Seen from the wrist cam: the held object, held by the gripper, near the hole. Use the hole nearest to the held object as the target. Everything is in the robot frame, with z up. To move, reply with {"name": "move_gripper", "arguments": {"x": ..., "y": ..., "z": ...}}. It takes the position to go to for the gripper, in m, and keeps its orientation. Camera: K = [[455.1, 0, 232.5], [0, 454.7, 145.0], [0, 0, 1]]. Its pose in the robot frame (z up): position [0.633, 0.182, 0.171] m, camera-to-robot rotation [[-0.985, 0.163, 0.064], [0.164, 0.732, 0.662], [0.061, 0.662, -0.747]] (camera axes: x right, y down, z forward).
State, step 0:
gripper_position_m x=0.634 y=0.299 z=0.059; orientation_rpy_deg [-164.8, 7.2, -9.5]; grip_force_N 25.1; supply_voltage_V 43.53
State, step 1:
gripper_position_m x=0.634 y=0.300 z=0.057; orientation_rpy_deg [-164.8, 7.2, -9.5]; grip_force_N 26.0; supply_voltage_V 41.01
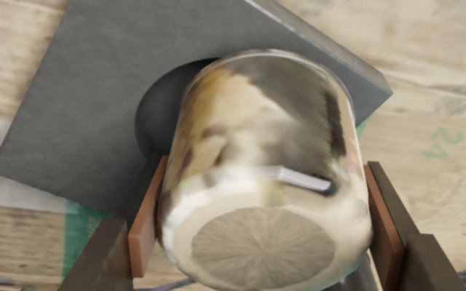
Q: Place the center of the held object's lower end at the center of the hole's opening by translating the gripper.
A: {"name": "move_gripper", "arguments": {"x": 0.653, "y": 0.311, "z": 0.046}}
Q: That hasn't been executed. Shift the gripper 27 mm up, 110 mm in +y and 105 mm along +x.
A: {"name": "move_gripper", "arguments": {"x": 0.739, "y": 0.410, "z": 0.084}}
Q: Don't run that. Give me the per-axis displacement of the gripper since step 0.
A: x=0.000 y=0.001 z=-0.002
